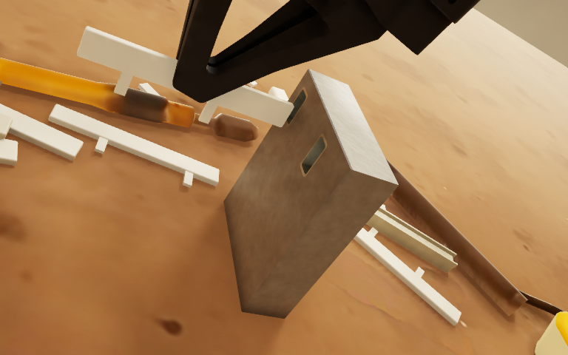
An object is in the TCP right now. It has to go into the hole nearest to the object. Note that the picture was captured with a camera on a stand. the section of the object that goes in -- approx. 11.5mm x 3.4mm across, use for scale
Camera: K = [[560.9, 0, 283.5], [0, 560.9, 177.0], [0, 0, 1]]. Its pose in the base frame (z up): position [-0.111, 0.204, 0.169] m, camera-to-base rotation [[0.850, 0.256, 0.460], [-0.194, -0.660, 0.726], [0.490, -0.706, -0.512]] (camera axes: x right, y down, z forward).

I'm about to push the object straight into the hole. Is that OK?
No. Move the object 5 mm toward the top of the picture and 3 mm further from the camera. Then slide it straight in.

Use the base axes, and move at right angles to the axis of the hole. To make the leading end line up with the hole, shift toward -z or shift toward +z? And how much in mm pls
3 mm +z

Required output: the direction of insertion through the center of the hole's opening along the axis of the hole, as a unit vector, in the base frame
[1.00, 0.00, 0.00]

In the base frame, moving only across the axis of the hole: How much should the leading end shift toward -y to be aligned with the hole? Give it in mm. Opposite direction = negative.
-4

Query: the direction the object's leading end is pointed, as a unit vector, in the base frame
[1.00, -0.02, 0.01]
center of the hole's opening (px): (295, 106)
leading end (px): (287, 115)
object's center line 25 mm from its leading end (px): (234, 96)
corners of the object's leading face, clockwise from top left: (293, 102), (295, 107), (281, 128), (280, 124)
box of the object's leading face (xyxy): [280, 102, 295, 128]
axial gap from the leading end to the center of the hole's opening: 3 mm
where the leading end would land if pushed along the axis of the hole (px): (294, 118)
